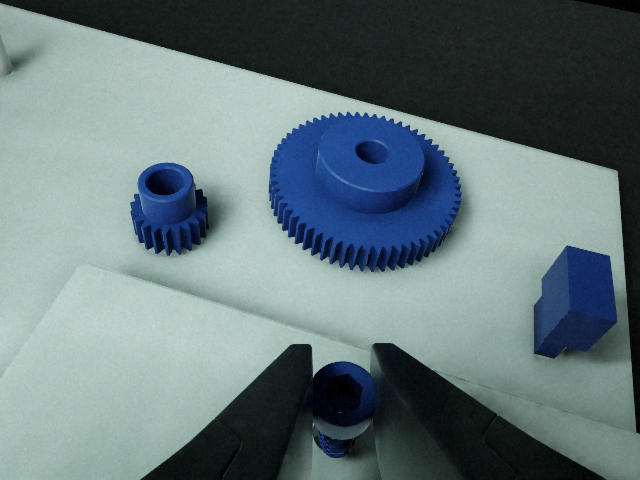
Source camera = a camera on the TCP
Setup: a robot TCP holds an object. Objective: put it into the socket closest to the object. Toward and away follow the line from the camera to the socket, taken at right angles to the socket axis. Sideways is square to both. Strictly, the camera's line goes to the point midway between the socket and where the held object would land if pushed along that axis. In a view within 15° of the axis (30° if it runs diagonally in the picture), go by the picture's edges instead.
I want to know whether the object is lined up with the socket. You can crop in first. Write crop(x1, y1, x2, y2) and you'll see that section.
crop(240, 320, 400, 480)
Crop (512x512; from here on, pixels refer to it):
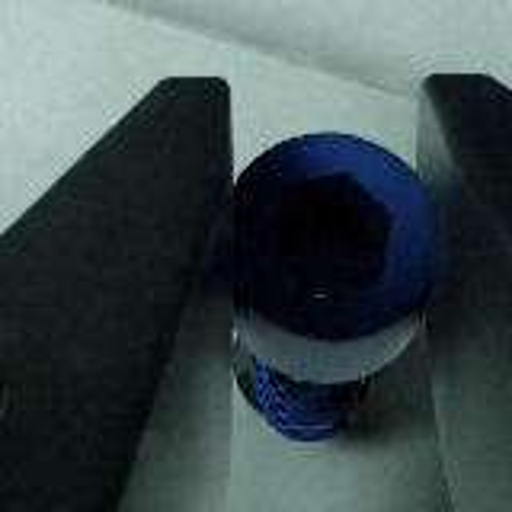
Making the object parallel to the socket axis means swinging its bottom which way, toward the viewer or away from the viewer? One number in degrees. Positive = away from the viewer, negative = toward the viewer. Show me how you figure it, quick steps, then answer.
If it were straight, the object would be seen about 20° from end-on
It's seen about 17° from end-on
Its top leans 20 - 17 = 3° toward the viewer, so its bottom points away from the viewer
Final answer: -3
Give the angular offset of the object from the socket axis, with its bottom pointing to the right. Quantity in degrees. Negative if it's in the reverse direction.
+4
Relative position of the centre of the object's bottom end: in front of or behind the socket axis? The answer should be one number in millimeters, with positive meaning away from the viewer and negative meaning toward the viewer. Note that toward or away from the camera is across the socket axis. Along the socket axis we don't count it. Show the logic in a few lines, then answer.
Bottom at [308, 382], socket at [298, 360]
Gap along the axis ≈ 2.4 mm
Pushed straight in, it lands at [304, 393]
Its miss has a component of 28.4 px toward the viewer
Scale that way ≈ 14.07 px/mm
Offset = 28.4 / 14.07 = 2.0 mm
Final answer: -2.0
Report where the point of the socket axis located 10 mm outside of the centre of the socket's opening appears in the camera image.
[317, 307]
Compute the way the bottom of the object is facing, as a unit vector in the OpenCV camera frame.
[-0.02, 0.59, 0.81]
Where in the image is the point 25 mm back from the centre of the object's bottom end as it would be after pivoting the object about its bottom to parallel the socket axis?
[366, 236]
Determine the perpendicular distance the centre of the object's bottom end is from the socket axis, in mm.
2.4 mm
